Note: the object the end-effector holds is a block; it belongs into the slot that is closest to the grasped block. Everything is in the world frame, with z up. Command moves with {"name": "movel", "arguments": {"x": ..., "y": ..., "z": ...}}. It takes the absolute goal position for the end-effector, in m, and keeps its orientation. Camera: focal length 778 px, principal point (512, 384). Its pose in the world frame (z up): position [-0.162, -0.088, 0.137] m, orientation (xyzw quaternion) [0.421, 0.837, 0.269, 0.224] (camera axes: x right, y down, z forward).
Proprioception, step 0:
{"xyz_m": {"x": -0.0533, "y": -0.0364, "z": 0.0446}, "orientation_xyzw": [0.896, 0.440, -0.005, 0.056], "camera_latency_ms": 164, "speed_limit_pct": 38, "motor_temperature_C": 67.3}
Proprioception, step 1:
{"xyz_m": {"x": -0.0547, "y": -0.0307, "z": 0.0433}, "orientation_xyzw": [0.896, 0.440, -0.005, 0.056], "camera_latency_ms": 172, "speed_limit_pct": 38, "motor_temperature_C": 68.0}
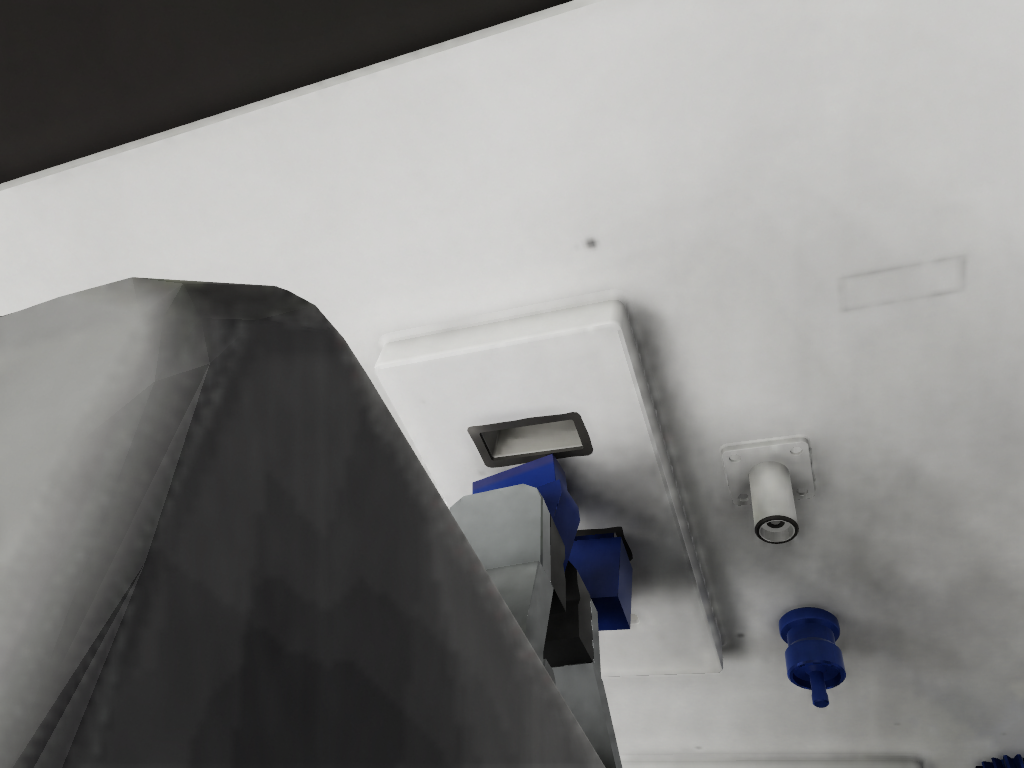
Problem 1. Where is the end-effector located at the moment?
{"x": -0.0547, "y": -0.0307, "z": 0.0433}
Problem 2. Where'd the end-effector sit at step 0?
{"x": -0.0533, "y": -0.0364, "z": 0.0446}
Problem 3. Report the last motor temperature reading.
68.0 C
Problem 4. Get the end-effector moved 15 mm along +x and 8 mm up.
{"name": "movel", "arguments": {"x": -0.0397, "y": -0.0307, "z": 0.0513}}
